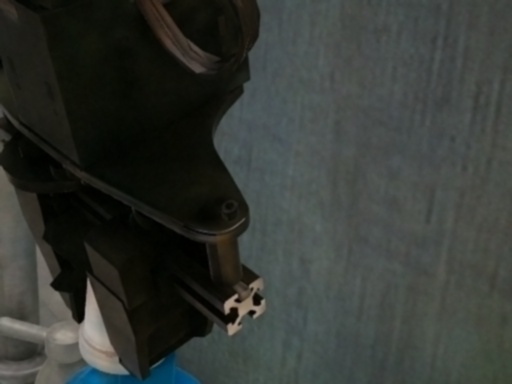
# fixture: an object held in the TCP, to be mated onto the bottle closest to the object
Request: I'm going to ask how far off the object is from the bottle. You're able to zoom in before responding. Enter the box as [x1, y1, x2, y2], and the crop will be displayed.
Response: [20, 224, 180, 384]
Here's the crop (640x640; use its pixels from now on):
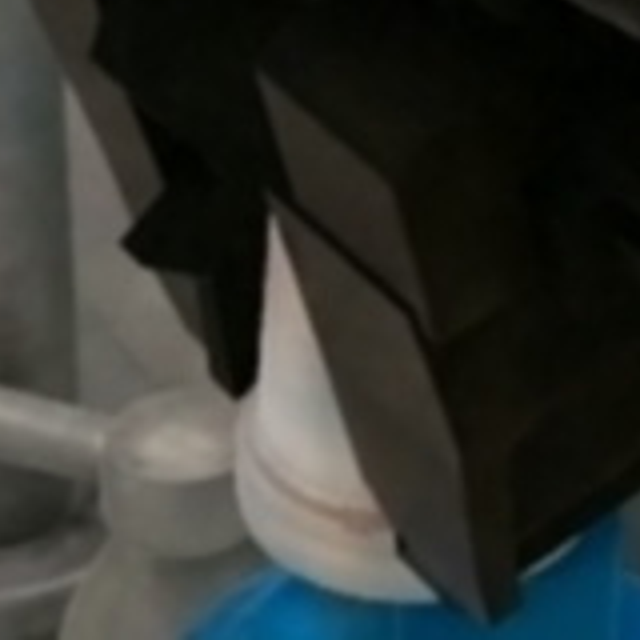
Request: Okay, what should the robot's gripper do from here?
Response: Swing the object's back end 3.5° away from the camera, pivoting on its lower end. Move the object 5.9 mm right. Then guide it straight on.
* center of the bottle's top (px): (509, 510)
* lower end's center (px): (423, 481)
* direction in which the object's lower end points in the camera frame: [-0.07, 0.87, 0.49]
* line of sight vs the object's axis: 49.7°
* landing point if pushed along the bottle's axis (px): (423, 502)
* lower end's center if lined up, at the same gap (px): (509, 490)
